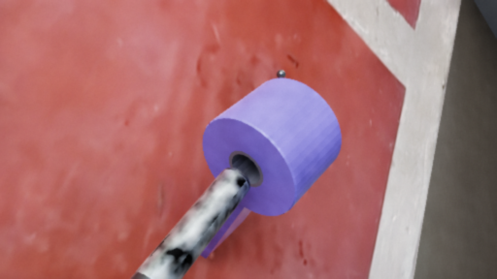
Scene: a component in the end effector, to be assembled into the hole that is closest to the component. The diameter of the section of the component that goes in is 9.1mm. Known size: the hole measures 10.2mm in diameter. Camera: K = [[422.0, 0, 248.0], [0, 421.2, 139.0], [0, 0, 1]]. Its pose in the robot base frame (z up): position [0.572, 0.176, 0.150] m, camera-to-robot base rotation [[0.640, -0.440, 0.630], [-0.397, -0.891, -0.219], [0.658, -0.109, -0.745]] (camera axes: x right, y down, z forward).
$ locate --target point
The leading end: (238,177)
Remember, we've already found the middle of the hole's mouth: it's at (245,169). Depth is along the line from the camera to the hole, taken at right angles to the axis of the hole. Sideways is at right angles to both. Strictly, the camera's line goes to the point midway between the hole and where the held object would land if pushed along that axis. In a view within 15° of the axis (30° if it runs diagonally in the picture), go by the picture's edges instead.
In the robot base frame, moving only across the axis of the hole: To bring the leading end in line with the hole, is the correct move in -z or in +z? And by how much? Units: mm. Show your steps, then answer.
Move down in the image ≈ -0.4 mm, along [0.07, -0.92, 0.39]
Move away from the camera ≈ 1.6 mm, along [0.03, -0.39, -0.92]
z: -0.4 × 0.39 + 1.6 × -0.92 = -1.6 mm
=> -z, 1.6 mm
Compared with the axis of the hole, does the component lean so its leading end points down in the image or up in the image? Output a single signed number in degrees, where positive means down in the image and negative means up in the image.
-7
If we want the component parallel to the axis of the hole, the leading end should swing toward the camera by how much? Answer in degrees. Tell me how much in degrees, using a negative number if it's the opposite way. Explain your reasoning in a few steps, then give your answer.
If it were straight, the component would be seen about 57° from end-on
It's seen about 56° from end-on
Its tail end leans 57 - 56 = 1° toward the camera, so its leading end points away from the camera
=> 1
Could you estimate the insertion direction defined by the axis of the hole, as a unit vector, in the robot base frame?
[1.00, 0.07, 0.00]
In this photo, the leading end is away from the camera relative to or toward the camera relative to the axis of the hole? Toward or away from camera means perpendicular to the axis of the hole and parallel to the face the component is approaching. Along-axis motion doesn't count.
toward
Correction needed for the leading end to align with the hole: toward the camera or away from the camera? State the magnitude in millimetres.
away, 1.6 mm
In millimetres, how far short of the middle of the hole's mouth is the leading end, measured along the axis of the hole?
5.0 mm
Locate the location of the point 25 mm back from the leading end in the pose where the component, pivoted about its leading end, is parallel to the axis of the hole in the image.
(174,235)
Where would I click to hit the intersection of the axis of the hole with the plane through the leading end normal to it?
(234,178)
